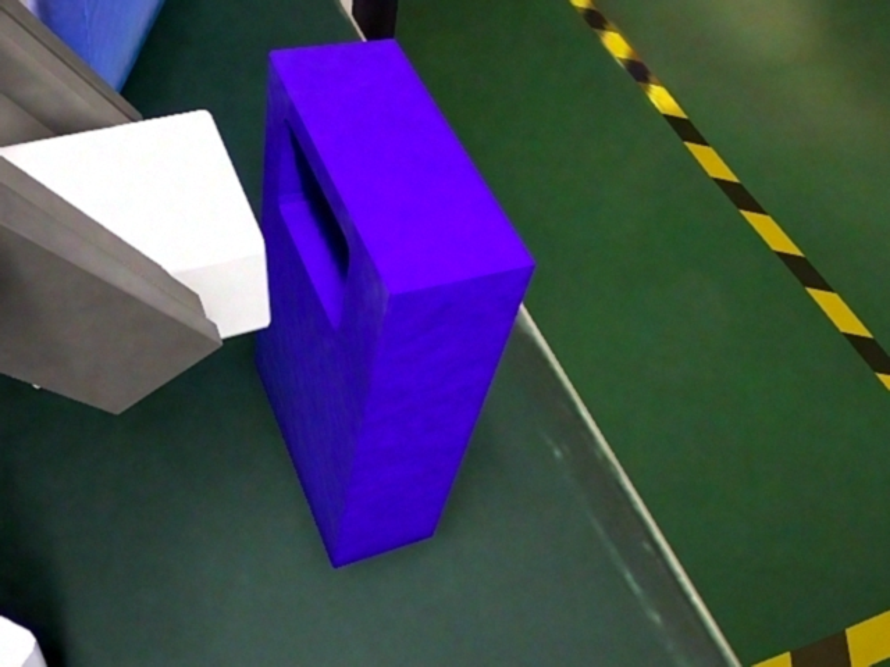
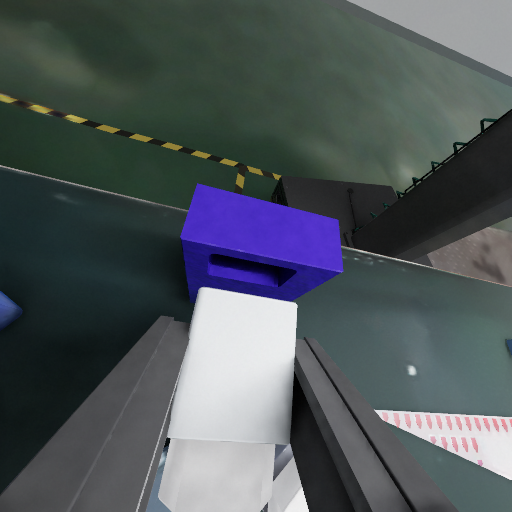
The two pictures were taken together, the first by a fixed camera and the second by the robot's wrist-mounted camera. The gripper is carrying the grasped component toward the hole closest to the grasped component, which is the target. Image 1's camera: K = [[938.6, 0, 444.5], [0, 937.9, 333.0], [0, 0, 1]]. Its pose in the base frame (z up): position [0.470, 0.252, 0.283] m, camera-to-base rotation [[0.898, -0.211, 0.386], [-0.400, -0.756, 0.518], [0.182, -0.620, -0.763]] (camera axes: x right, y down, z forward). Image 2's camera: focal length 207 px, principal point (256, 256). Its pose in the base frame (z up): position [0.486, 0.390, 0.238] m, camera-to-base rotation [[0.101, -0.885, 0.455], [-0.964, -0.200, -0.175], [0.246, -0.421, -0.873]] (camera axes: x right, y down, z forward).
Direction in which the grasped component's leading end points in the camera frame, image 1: [0.91, -0.26, 0.31]
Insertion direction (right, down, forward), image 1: [0.90, -0.21, 0.39]

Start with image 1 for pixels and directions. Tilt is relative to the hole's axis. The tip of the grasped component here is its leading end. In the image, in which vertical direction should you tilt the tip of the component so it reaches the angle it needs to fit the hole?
Down

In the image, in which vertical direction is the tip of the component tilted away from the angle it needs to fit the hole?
Up
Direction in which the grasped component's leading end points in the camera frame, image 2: [0.13, -0.92, 0.38]
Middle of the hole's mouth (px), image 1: (310, 224)
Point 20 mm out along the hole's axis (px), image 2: (243, 316)
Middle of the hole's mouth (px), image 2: (249, 272)

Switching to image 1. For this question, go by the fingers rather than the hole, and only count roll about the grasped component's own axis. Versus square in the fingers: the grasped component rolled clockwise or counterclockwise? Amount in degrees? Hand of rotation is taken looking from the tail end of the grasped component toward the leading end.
Counterclockwise, 0.4 deg
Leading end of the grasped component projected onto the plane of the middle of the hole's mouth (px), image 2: (249, 268)
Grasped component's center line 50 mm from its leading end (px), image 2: (222, 453)

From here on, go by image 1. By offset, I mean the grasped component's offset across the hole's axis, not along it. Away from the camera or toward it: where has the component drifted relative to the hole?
Toward it
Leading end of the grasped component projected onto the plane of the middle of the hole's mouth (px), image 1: (310, 205)

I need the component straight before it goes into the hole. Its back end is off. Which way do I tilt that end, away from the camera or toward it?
Toward the camera.

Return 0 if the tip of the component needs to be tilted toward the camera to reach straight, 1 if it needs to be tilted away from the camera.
1
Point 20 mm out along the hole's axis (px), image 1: (209, 242)
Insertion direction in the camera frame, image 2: [0.10, -0.88, 0.45]

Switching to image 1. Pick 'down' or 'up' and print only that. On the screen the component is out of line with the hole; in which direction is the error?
up

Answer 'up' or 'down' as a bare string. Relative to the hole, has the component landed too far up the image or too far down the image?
up
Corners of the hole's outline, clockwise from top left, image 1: (283, 112), (351, 249), (337, 337), (277, 205)
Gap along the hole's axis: 14.0 mm
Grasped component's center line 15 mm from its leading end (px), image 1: (159, 235)
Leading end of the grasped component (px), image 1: (240, 217)

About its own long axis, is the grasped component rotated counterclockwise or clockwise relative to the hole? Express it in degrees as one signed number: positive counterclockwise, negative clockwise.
+0.5
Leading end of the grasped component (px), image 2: (245, 299)
